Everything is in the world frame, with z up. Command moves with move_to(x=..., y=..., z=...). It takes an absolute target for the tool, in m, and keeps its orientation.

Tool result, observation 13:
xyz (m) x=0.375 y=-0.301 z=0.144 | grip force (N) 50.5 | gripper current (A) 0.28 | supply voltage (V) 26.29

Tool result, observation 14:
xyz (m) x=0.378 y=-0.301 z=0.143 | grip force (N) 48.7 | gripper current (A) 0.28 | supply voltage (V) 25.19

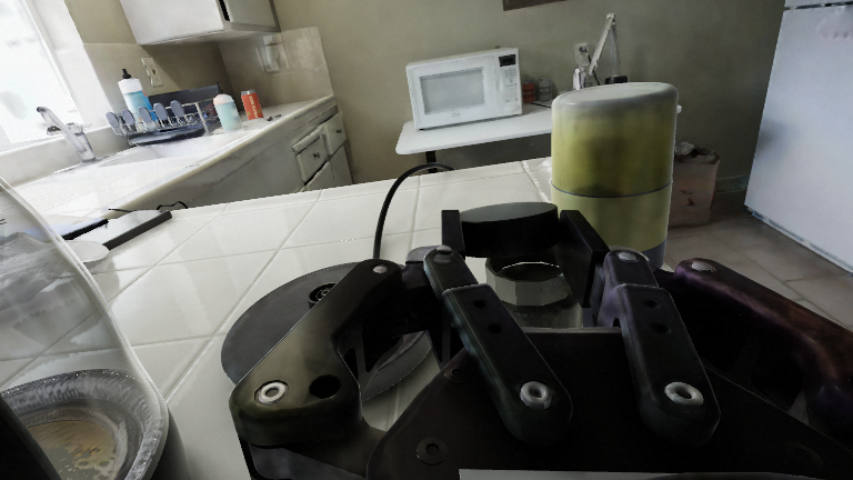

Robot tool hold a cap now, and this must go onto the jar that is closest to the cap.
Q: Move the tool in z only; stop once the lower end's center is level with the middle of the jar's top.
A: move_to(x=0.378, y=-0.301, z=0.134)

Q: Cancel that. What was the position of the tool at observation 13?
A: x=0.375 y=-0.301 z=0.144

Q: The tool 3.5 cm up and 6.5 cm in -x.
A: move_to(x=0.313, y=-0.301, z=0.178)

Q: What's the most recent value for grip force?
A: 48.7 N
